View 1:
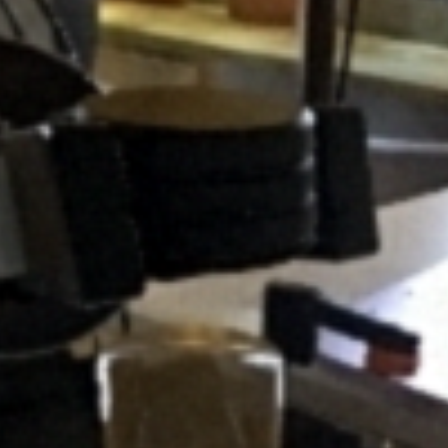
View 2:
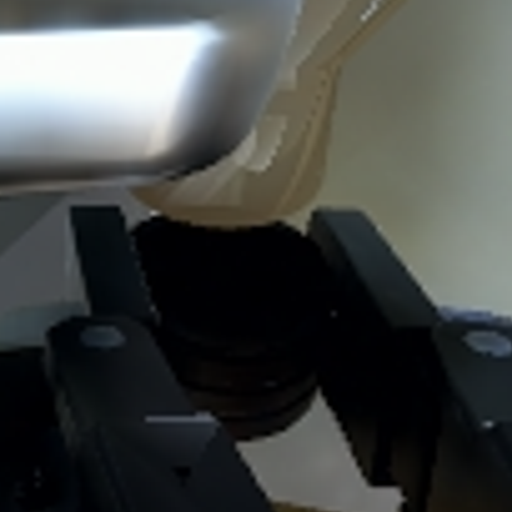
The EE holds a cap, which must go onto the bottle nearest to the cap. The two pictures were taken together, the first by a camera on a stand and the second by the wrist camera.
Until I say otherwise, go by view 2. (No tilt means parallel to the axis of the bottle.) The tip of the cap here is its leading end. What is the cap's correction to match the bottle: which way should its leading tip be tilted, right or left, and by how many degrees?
Left, 3 degrees
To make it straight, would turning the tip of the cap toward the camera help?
Yes
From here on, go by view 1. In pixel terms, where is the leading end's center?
[207, 239]
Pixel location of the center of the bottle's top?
[194, 357]
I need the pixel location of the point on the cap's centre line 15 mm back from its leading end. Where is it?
[198, 130]
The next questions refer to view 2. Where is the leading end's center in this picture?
[226, 270]
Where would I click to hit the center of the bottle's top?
[219, 163]
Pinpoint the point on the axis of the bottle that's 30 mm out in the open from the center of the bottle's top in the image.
[205, 335]
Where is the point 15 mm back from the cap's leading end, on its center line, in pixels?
[212, 352]
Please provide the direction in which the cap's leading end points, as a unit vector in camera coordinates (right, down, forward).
[0.00, -0.81, -0.59]
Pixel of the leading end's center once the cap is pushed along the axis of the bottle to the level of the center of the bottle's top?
[236, 163]
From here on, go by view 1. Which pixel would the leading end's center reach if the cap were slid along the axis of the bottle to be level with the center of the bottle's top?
[207, 354]
